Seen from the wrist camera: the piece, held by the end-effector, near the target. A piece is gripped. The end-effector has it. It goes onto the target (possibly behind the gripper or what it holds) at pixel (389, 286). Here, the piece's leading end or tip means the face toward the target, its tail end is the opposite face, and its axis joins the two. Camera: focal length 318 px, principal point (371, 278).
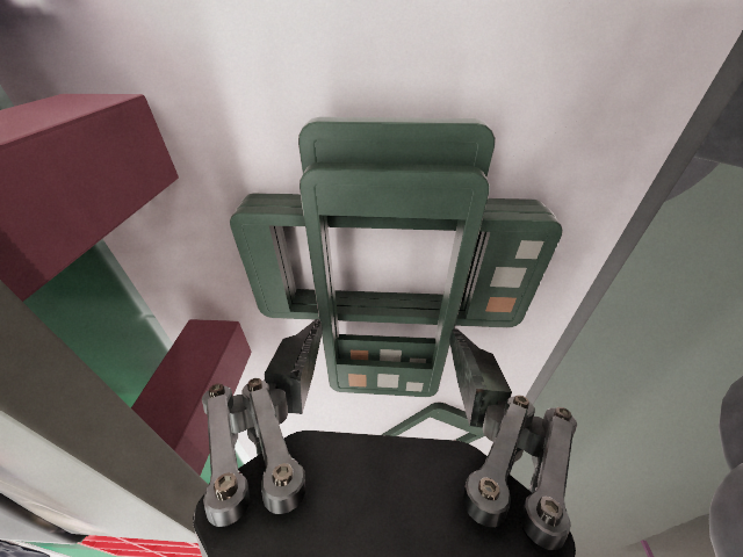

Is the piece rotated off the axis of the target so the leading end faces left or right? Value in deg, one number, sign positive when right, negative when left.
+0.2

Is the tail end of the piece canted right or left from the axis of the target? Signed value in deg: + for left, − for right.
+0.2

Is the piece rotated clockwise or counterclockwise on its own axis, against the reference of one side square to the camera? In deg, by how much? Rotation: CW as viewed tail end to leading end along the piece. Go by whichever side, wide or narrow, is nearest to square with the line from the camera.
Clockwise, 0.7°

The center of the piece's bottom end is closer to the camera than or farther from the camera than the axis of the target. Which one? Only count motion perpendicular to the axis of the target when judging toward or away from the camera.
Farther
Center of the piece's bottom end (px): (387, 307)
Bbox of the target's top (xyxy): [293, 120, 502, 375]
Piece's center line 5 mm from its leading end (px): (386, 314)
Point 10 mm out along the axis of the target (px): (388, 299)
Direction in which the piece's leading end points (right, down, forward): [0.06, -0.64, 0.76]

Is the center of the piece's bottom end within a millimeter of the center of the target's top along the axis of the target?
Yes
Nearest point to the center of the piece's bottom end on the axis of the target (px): (389, 288)
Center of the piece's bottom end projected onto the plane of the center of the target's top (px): (387, 306)
